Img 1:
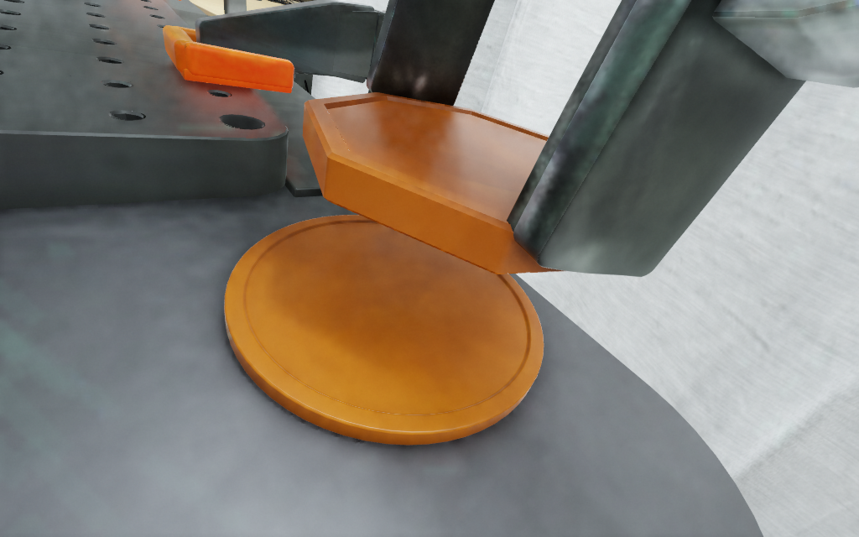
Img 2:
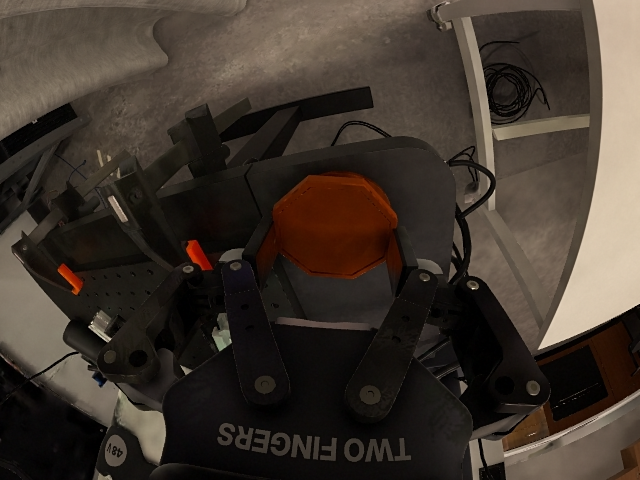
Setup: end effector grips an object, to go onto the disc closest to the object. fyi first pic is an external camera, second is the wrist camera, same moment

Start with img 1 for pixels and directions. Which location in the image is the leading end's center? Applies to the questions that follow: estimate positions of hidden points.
(473, 179)
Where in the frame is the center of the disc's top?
(397, 290)
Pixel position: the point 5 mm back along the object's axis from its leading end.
(481, 155)
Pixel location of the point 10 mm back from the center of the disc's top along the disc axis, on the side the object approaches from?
(406, 252)
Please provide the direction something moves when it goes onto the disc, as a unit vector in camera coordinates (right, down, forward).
[-0.24, 0.80, 0.55]
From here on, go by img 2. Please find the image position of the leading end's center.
(334, 228)
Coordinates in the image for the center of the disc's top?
(340, 220)
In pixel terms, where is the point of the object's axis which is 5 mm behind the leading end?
(333, 234)
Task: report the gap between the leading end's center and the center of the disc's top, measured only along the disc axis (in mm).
25 mm
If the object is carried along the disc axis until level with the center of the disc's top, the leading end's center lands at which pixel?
(335, 204)
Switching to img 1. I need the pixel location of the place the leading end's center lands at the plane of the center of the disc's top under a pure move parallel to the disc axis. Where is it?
(440, 278)
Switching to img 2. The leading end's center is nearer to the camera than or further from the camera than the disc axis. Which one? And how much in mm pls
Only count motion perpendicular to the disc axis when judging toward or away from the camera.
Nearer, 12 mm
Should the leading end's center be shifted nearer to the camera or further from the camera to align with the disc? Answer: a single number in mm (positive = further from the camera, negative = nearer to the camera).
12
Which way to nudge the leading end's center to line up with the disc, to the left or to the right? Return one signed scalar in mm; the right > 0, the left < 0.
4
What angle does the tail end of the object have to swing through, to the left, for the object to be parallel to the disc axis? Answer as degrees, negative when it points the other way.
-1
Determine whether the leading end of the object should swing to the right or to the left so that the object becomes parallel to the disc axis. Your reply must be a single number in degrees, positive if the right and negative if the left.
-1
